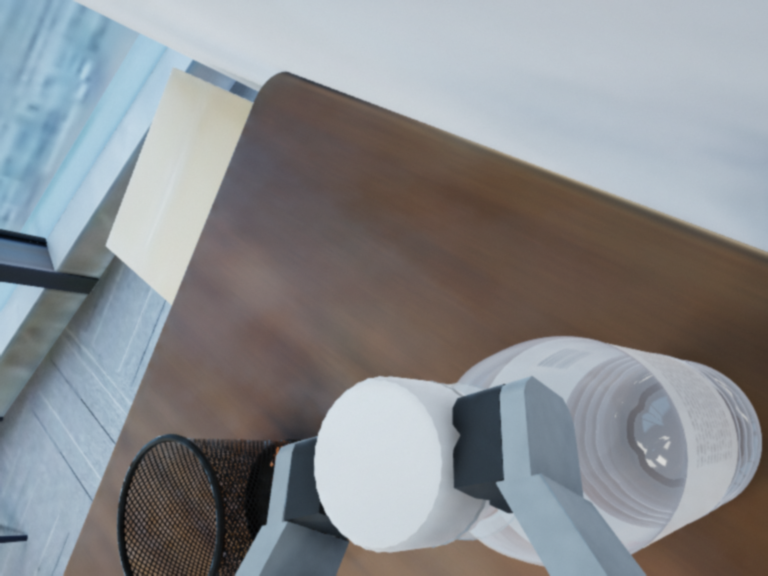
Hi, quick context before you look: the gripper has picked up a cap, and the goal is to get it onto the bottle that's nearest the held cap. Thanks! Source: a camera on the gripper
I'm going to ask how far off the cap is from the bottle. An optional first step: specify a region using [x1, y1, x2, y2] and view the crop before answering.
[320, 286, 610, 576]
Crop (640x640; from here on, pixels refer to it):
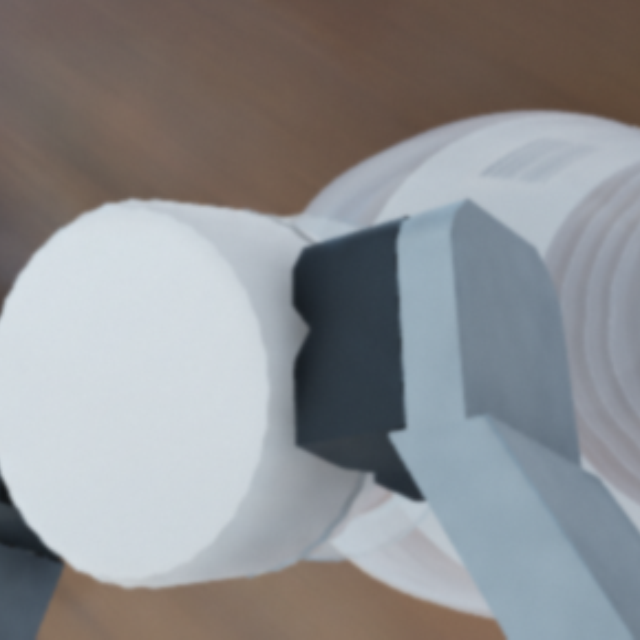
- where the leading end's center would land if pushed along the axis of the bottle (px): (324, 378)
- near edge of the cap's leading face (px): (396, 369)

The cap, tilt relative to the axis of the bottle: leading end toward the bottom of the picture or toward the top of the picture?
down

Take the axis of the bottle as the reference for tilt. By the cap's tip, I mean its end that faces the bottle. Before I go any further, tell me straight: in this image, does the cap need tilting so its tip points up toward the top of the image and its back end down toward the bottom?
Yes
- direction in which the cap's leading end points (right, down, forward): [0.61, 0.20, 0.77]

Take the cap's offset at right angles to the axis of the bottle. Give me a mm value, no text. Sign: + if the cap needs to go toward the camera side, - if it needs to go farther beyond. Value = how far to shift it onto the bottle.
-2

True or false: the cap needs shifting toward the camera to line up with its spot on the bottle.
False
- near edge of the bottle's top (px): (455, 367)
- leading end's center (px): (242, 387)
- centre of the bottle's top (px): (303, 384)
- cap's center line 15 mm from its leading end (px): (140, 387)
